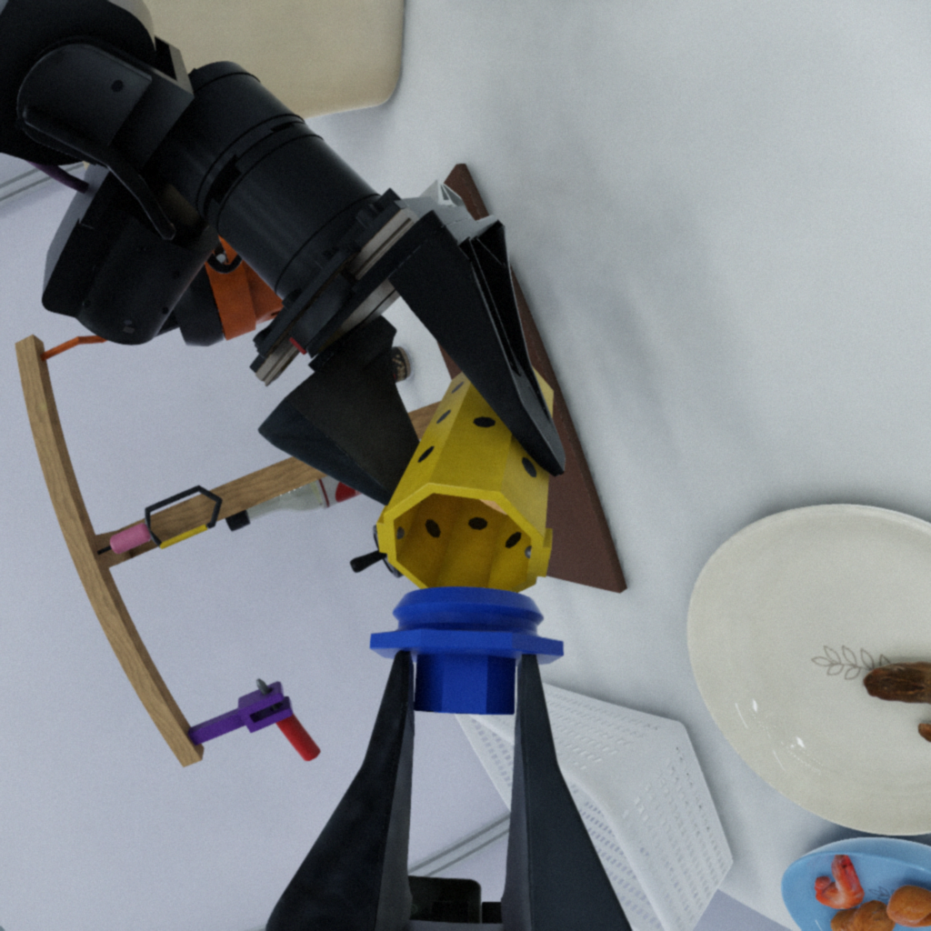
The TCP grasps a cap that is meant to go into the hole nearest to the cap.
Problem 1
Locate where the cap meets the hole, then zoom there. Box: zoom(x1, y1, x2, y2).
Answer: zoom(250, 470, 570, 790)
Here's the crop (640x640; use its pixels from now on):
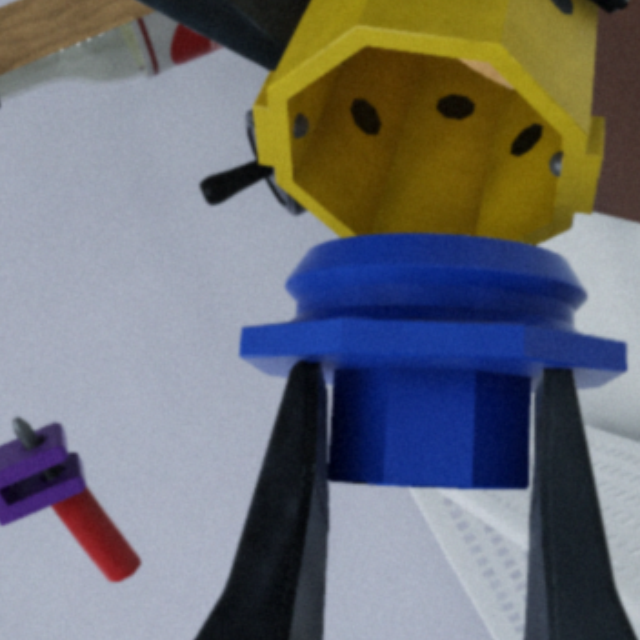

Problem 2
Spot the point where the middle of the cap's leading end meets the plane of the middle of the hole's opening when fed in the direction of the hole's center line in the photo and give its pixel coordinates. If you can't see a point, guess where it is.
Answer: [459, 168]

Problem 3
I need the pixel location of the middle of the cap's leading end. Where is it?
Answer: [437, 265]

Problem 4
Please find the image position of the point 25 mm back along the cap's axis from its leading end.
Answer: [429, 455]

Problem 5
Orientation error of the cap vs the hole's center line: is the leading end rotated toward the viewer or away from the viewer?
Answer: toward

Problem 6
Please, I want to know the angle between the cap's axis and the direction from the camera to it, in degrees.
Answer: 77.6 deg

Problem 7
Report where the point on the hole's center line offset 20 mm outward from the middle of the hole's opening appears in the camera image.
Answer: [394, 266]

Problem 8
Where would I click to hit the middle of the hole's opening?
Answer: [422, 163]
